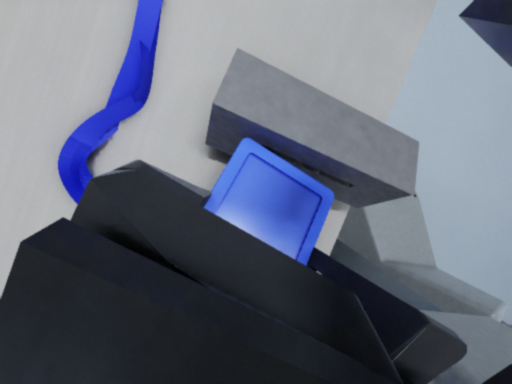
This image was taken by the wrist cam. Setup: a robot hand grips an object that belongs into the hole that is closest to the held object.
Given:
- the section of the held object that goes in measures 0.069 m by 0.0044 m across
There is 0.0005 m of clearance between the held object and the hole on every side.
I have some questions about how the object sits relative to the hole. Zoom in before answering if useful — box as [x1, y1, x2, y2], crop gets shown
[180, 20, 420, 260]
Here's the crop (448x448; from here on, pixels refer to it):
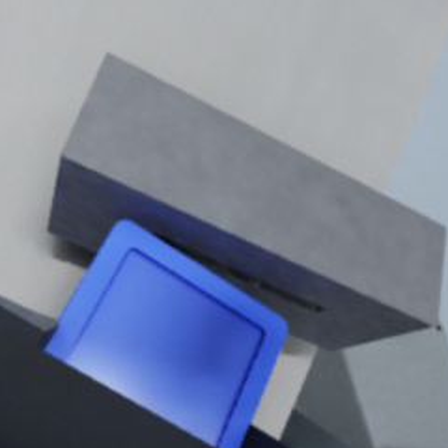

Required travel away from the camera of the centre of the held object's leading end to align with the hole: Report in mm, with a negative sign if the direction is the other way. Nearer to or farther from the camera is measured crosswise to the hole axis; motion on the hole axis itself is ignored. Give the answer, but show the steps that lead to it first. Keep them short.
Leading end at (207, 272), hole at (239, 275)
Gap along the axis ≈ 7.4 mm
Pushed straight in, it lands at (212, 253)
Its miss has a component of 14.6 px toward the camera
Scale that way ≈ 1.38 px/mm
Offset = 14.6 / 1.38 = 10.6 mm
Final answer: 10.6

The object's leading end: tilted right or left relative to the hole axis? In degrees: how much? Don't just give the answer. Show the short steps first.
Leading end at (207, 272)
30 mm back along its center line: (169, 349)
If it were straight, that would be at (183, 355)
The difference has a component of 15.2 px left
At about 3.19 px/mm, that's 15.2 / 3.19 = 4.8 mm
Its back end leans asin(4.8 / 30) = 9° that way, so its leading end points right
Final answer: Right, 9 degrees

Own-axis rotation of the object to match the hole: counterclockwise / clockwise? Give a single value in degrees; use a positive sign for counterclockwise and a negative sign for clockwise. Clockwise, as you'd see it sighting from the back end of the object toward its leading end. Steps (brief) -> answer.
Across its leading end, its midline runs from (122, 218) to (285, 322)
Matched to the hole, that would run from (122, 219) to (287, 321)
So it's rolled about 1° clockwise
Final answer: 1

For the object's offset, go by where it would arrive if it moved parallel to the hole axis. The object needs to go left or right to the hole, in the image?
Right

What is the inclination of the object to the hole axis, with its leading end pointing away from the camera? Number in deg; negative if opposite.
1
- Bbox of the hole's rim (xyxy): [148, 232, 325, 312]
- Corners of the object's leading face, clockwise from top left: (124, 215), (289, 321), (282, 323), (121, 221)
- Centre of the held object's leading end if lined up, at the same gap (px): (234, 293)
